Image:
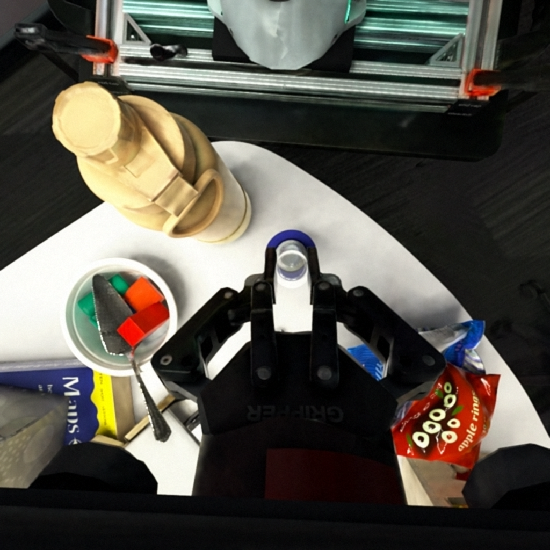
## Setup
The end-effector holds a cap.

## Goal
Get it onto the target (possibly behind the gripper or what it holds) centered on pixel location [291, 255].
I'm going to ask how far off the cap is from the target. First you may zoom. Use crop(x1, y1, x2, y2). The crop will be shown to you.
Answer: crop(260, 230, 360, 330)
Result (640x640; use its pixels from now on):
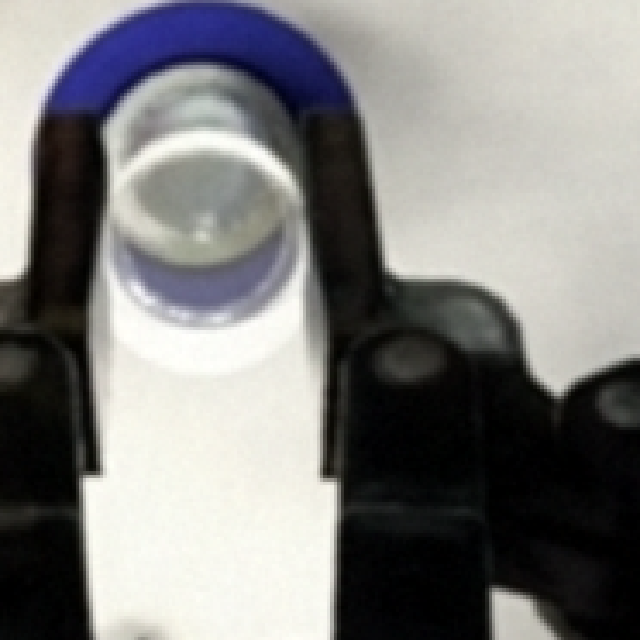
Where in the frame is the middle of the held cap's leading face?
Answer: (204, 260)
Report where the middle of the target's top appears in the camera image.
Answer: (199, 164)
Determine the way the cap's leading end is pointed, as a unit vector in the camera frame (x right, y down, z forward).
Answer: [0.06, 0.09, 0.99]
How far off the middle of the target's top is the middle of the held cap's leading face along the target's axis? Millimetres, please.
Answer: Unclear from nearly end-on: probably 0 to 12 mm. A side view would help.
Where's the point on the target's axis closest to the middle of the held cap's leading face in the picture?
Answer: (199, 164)
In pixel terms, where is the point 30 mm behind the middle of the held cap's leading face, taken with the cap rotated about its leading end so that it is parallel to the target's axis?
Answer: (208, 273)
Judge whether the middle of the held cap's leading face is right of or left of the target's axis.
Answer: right
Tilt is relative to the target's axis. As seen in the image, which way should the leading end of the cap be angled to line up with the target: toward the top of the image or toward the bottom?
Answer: top
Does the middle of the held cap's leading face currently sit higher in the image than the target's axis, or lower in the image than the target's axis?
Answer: lower
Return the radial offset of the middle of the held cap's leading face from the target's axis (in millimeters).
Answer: 11.6 mm
